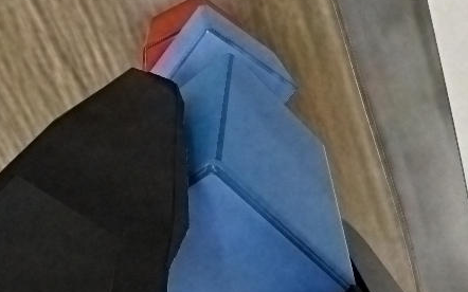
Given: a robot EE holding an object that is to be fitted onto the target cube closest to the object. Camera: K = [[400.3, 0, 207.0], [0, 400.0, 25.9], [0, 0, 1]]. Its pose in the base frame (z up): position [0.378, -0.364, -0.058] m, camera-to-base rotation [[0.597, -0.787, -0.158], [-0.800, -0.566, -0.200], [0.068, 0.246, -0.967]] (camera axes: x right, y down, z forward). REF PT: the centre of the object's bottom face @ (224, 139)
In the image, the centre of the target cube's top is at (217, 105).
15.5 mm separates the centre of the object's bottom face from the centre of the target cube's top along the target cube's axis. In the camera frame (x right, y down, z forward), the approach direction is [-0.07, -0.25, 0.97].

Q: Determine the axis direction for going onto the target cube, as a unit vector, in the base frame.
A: [0.00, 0.00, -1.00]
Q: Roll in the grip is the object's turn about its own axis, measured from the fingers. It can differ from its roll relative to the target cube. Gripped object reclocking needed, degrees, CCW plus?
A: +8°
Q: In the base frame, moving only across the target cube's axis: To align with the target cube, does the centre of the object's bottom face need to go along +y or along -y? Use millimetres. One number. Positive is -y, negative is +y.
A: -0.2
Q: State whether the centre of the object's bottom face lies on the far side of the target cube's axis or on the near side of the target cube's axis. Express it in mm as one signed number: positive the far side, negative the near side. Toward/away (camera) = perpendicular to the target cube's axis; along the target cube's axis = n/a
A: 0.3
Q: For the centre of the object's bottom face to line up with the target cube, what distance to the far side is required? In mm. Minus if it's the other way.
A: -0.3
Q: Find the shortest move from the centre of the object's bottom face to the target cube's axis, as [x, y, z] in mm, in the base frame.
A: [0.2, 0.2, 0.0]
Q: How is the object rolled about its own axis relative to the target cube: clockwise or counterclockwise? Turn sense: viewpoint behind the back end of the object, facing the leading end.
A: clockwise
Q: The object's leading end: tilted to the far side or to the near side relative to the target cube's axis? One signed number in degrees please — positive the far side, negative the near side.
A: -7
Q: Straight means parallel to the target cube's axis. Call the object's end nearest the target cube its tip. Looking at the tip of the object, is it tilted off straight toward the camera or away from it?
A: Toward
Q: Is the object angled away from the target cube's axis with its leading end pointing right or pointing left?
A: right
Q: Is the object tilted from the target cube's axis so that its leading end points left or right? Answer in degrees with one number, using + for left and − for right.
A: -12
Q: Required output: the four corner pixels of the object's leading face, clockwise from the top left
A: (125, 131), (228, 48), (328, 148), (221, 213)
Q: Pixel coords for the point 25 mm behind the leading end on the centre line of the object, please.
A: (211, 249)
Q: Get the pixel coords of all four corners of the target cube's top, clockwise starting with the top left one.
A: (207, 23), (300, 89), (226, 179), (133, 121)
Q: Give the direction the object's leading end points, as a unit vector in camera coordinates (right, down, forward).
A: [0.11, -0.39, 0.91]
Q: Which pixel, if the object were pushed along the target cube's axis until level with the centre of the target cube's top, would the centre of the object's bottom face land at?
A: (217, 106)
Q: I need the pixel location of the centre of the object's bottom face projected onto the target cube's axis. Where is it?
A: (224, 138)
